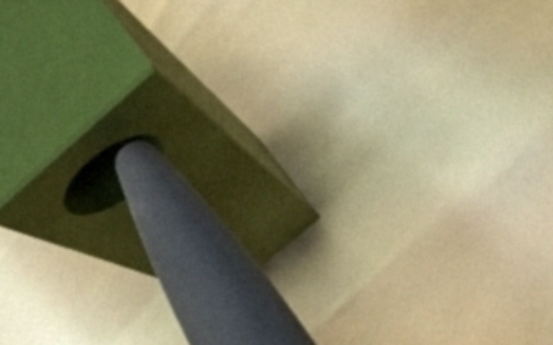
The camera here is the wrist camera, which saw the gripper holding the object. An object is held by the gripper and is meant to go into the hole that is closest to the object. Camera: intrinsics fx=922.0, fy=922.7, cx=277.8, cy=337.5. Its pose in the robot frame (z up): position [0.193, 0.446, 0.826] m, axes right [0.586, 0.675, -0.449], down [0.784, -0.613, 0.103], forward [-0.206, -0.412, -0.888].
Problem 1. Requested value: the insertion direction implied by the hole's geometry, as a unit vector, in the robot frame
[-1.00, 0.00, 0.00]
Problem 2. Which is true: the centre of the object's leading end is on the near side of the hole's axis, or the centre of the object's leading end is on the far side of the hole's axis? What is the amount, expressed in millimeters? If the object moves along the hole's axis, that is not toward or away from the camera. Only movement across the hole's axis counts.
7.4 mm to the near side
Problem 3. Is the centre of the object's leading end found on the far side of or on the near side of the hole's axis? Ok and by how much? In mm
7.4 mm to the near side
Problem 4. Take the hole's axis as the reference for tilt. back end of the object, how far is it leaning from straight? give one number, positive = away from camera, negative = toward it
-16°
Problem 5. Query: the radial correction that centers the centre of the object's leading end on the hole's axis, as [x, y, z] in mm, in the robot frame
[0.0, -5.9, -5.3]
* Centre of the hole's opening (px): [114, 176]
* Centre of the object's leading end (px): [132, 153]
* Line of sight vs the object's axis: 48°
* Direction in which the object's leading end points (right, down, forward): [-0.49, -0.74, 0.46]
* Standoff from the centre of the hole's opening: 2.7 mm
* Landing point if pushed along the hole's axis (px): [118, 134]
